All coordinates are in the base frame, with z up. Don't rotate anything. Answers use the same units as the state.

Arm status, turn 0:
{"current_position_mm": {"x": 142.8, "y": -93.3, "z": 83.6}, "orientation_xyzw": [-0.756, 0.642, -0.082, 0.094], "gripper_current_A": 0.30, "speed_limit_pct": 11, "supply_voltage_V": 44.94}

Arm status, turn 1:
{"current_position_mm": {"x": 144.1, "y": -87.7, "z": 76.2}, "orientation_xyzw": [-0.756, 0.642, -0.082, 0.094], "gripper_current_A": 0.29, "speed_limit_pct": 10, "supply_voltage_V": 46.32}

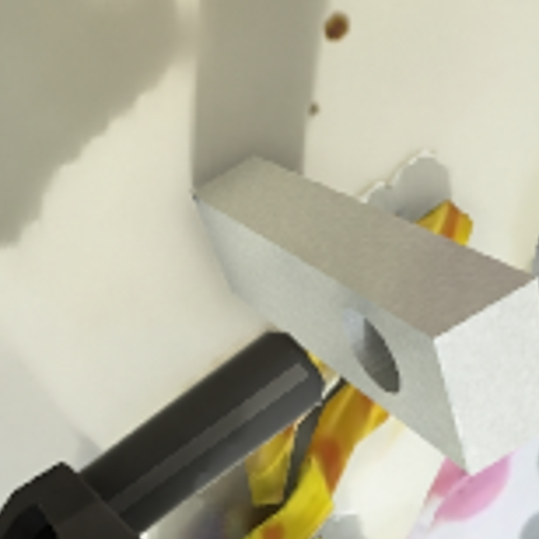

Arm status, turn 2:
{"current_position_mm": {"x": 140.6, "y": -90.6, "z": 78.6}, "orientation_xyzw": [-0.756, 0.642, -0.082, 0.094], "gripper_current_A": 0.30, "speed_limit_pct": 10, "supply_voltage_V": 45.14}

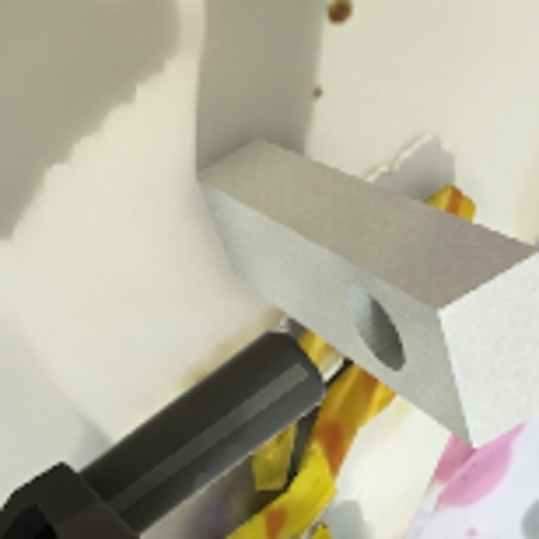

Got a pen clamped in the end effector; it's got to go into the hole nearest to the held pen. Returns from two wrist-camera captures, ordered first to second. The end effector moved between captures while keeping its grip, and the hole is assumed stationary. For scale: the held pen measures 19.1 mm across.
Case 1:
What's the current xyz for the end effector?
{"x": 140.6, "y": -90.6, "z": 78.6}

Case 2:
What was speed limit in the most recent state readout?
10%

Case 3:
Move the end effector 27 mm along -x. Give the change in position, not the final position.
{"x": -27.0, "y": 0.0, "z": 0.0}

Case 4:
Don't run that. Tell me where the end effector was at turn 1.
{"x": 144.1, "y": -87.7, "z": 76.2}
